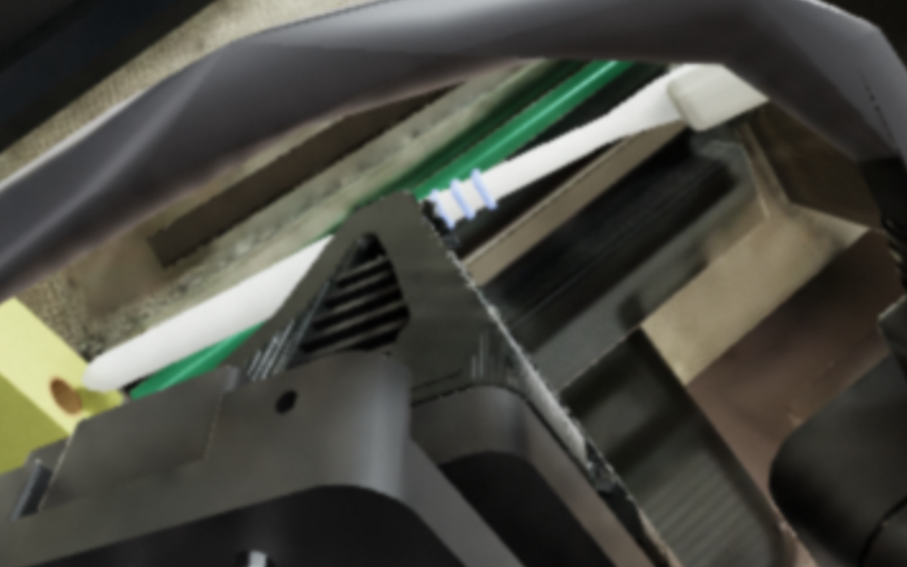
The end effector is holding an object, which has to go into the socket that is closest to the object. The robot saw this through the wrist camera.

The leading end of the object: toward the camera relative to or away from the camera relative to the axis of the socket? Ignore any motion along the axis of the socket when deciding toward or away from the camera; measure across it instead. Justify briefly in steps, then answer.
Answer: Leading end at x=86, y=383, socket at x=65, y=396
Gap along the axis ≈ 6.9 mm
Pushed straight in, it lands at x=68, y=393
Its miss has a component of 4.6 px away from the camera
Scale that way ≈ 2.82 px/mm
Offset = 4.6 / 2.82 = 1.6 mm
Answer: Away

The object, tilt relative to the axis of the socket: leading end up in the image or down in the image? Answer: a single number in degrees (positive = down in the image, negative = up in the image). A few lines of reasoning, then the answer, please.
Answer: Leading end at x=86, y=383
50 mm back along its center line: x=235, y=310
If it were straight, that would be at x=227, y=296
The difference has a component of 16.1 px down in the image
At about 4.24 px/mm, that's 16.1 / 4.24 = 3.8 mm
Its tail end leans asin(3.8 / 50) = 4° that way, so its leading end points up in the image
Answer: -4

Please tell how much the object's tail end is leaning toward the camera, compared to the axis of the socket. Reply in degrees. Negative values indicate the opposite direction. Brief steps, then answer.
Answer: If it were straight, the object would be seen about 48° from end-on
It's seen about 48° from end-on
Its tail end leans 48 - 48 = 0°
Answer: 0

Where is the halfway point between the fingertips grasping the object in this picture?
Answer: x=397, y=223
